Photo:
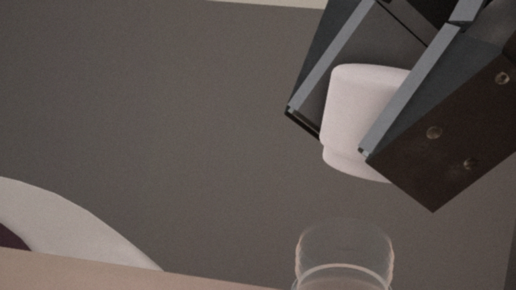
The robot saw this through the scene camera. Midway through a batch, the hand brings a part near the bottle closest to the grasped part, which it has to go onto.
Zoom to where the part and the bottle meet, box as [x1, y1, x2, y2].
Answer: [200, 0, 490, 290]
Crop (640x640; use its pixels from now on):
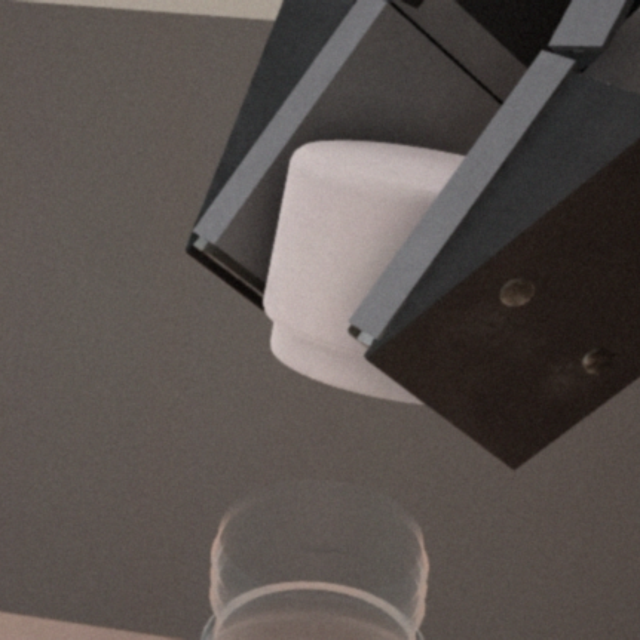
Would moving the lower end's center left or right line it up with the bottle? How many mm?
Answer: 6.8 mm left
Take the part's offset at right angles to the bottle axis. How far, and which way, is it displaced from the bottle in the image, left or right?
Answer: 6.8 mm right
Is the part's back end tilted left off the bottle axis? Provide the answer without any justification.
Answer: No
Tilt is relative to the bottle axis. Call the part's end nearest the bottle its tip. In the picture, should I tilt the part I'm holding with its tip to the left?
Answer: No
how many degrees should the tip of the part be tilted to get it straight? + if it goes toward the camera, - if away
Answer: -15°
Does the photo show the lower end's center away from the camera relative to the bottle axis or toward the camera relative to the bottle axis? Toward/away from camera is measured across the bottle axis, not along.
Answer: Away
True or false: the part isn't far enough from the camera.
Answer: False
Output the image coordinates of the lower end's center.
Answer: (389, 367)
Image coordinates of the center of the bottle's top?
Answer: (320, 550)
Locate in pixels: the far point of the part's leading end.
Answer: (387, 336)
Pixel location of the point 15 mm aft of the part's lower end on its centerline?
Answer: (412, 246)
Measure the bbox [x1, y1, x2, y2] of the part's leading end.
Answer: [269, 331, 511, 407]
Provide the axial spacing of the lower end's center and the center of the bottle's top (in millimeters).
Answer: 24.5
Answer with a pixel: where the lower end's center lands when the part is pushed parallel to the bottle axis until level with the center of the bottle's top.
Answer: (376, 535)
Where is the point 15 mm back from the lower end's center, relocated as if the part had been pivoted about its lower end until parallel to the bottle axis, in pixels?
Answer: (398, 256)
